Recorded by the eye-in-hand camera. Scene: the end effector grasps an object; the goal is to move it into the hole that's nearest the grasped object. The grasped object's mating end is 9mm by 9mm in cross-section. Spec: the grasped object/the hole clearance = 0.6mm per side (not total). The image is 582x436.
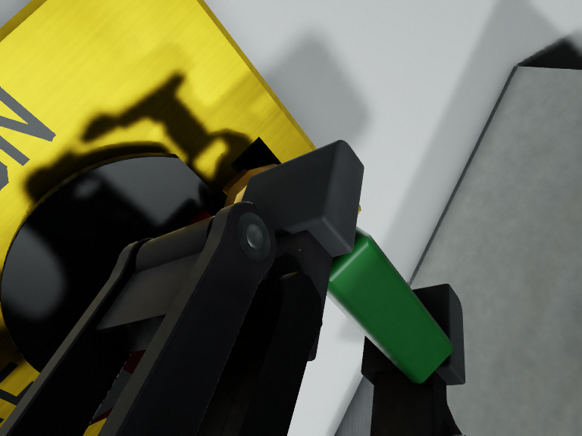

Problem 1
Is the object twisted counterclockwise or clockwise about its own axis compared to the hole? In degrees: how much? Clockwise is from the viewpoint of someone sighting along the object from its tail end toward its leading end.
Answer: 0.7° clockwise
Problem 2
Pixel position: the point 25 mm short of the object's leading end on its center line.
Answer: [273, 214]
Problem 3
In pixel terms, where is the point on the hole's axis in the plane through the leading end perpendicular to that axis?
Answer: [258, 165]
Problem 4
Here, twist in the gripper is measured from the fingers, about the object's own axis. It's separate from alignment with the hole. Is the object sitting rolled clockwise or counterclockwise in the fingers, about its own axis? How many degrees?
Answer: 1.0° clockwise
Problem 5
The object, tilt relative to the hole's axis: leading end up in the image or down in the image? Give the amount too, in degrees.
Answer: 0.5° up
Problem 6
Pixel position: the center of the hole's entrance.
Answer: [257, 164]
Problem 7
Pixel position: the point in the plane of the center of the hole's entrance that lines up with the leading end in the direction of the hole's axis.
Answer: [238, 186]
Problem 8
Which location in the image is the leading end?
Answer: [239, 186]
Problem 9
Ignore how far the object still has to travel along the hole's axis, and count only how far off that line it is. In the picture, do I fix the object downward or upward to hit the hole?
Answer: Fix it upward in the picture.
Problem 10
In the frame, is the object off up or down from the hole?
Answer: down
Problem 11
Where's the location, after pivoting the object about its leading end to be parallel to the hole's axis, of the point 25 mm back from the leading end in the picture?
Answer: [273, 213]
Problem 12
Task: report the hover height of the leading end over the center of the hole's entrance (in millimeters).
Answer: 1.0
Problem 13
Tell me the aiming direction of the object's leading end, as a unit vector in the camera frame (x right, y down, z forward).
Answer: [-0.42, -0.33, 0.84]
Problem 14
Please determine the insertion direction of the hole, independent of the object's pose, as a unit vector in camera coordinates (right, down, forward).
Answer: [-0.43, -0.32, 0.84]
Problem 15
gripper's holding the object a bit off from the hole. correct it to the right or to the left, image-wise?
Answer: to the right
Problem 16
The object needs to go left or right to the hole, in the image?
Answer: Right
